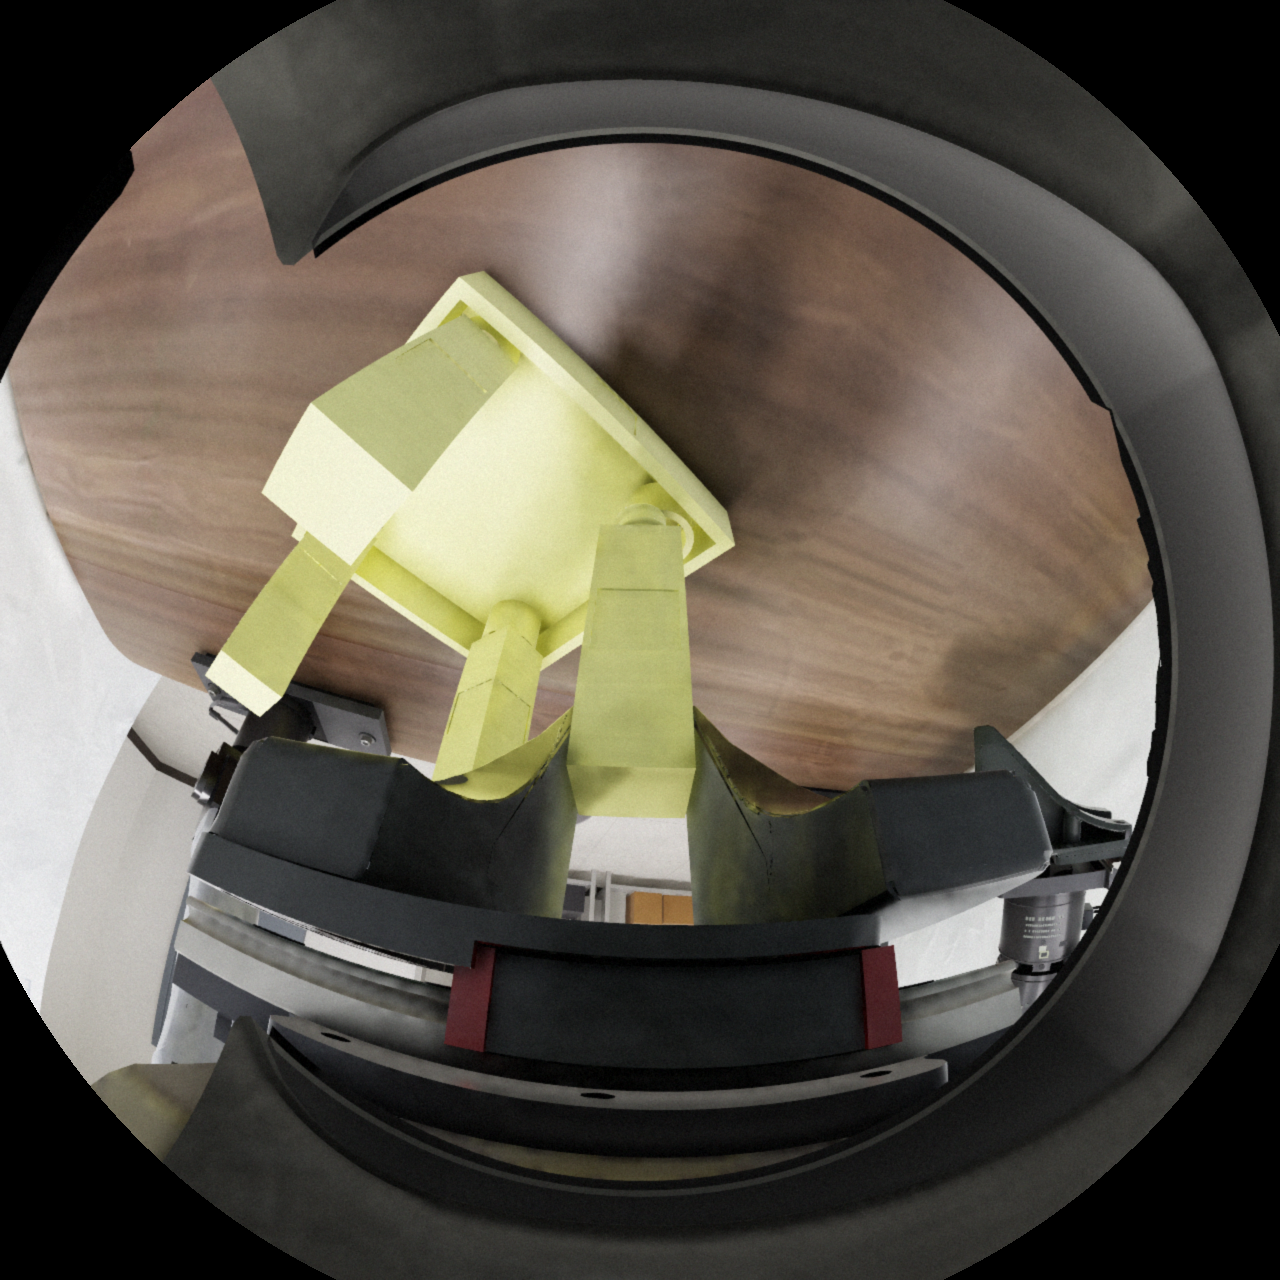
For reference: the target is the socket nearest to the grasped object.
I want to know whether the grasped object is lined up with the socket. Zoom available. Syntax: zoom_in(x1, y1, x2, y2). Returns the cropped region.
zoom_in(520, 450, 780, 710)
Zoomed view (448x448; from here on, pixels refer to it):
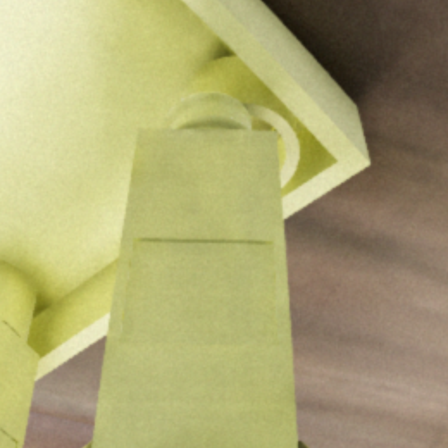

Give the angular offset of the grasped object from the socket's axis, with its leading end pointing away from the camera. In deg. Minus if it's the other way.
0

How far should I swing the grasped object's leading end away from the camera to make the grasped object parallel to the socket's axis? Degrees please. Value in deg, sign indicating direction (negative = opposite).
0

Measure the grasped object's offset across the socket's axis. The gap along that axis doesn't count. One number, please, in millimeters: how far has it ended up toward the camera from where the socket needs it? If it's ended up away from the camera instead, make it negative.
+12.2 mm

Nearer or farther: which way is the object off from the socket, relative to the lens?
Nearer

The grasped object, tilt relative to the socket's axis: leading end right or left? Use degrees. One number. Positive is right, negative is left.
0
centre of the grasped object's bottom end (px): (209,123)
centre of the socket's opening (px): (238,154)
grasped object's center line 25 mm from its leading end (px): (207,183)
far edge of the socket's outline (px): (238,192)
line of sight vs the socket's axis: 34 deg
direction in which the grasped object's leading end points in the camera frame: [0.02, -0.72, 0.69]
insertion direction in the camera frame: [0.02, -0.72, 0.69]
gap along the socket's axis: 4.1 mm
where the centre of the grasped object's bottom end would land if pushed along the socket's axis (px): (210,115)
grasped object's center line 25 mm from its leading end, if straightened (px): (208,182)
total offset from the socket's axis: 14.2 mm
